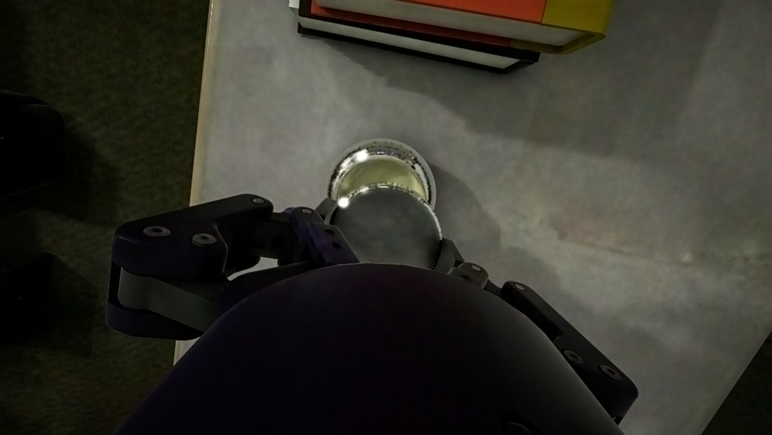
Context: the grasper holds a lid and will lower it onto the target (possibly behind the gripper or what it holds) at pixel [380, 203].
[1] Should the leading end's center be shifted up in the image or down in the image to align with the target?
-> Up

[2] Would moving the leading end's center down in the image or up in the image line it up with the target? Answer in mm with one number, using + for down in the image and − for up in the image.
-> -12.7

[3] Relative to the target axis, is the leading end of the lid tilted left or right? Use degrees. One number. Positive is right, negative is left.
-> 0

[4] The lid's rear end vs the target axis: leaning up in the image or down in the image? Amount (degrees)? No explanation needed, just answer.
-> Up, 1°

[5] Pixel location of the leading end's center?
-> (384, 236)

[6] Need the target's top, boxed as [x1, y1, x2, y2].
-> [333, 156, 426, 248]

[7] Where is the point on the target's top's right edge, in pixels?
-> (427, 203)

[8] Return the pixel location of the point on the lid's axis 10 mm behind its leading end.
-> (383, 241)

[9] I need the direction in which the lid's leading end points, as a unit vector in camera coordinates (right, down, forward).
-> [0.00, -0.25, 0.97]

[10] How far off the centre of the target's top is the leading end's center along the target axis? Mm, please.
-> Unclear when looking along the axis: roughly 10 to 32 mm. A side view would help.

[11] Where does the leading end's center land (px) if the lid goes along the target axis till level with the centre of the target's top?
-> (383, 222)
